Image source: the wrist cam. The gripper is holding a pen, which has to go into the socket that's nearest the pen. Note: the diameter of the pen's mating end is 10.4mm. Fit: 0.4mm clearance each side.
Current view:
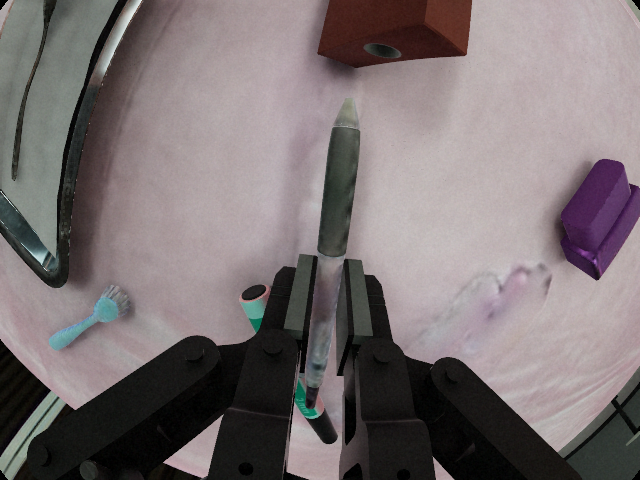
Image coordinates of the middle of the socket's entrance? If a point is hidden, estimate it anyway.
(382, 51)

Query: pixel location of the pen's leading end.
(349, 98)

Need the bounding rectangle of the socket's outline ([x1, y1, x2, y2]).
[365, 44, 398, 57]

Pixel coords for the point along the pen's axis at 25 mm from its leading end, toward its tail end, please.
(341, 172)

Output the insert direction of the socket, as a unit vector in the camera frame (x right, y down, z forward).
[0.19, -0.92, -0.35]

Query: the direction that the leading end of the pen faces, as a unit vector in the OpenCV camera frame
[0.10, -0.94, -0.33]

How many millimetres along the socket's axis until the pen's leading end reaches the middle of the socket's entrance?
19 mm

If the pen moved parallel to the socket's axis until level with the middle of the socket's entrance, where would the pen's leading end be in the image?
(360, 46)

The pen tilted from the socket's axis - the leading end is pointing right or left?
left
